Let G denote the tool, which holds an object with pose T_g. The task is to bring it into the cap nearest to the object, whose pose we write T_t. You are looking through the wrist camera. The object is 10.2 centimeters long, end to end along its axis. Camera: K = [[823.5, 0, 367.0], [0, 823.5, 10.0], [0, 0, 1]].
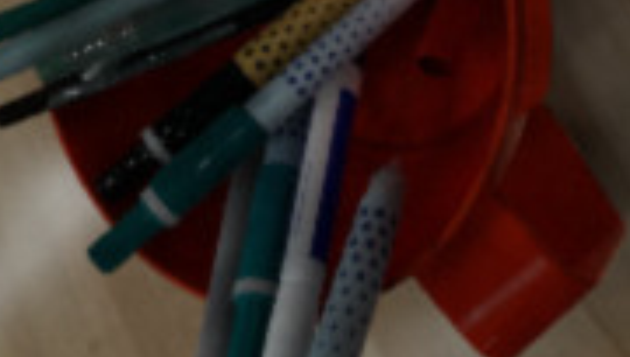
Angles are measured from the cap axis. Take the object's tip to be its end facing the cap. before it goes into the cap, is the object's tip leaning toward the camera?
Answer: no
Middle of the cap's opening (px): [434, 67]
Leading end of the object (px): [398, 156]
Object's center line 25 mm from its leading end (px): [370, 243]
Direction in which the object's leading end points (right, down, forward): [0.27, -0.64, 0.72]
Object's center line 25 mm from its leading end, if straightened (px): [360, 249]
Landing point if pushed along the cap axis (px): [432, 72]
